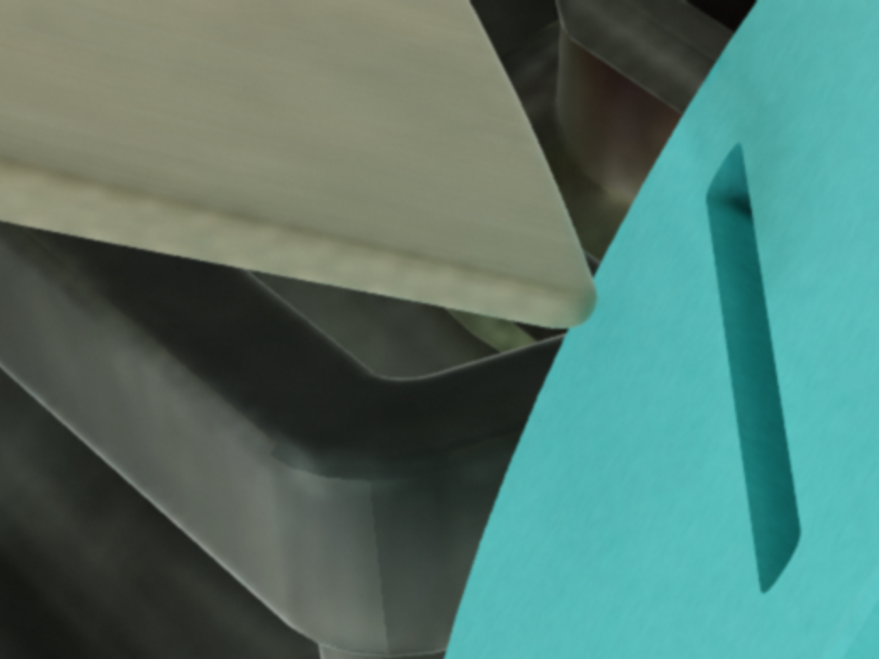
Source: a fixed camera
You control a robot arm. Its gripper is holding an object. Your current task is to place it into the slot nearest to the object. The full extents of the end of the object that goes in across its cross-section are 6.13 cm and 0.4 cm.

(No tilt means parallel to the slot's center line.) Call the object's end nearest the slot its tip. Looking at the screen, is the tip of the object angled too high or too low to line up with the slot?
Too high
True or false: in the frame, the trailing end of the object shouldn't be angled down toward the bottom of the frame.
True
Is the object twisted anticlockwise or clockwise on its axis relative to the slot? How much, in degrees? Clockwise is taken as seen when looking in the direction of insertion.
Anticlockwise, 4°
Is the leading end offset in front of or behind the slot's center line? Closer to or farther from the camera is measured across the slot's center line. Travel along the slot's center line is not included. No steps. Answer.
Behind
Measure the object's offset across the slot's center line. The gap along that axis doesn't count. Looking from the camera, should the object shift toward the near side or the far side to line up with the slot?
Near side
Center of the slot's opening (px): (750, 354)
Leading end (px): (535, 148)
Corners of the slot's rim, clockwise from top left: (740, 134), (802, 542), (762, 603), (704, 190)
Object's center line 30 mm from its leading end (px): (132, 60)
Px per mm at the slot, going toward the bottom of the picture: 14.7
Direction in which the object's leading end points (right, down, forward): [0.92, 0.17, 0.35]
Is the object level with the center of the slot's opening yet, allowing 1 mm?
No
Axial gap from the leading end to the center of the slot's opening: 12.9 mm
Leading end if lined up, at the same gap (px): (586, 271)
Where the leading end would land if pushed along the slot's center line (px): (689, 227)
